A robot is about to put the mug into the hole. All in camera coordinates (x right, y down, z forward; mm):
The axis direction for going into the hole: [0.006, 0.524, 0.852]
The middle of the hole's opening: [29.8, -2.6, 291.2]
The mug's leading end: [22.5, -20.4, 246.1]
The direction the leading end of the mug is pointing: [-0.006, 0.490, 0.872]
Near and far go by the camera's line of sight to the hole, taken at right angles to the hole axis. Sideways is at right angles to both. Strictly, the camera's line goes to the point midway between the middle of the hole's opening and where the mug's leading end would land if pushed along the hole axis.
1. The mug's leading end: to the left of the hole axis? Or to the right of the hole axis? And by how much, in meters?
0.006 m left
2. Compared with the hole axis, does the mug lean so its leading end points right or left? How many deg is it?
1° left
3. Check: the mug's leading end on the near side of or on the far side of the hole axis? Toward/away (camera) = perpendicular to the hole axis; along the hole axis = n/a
Near side
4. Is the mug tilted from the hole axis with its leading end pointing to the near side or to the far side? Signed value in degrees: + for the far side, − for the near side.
+2
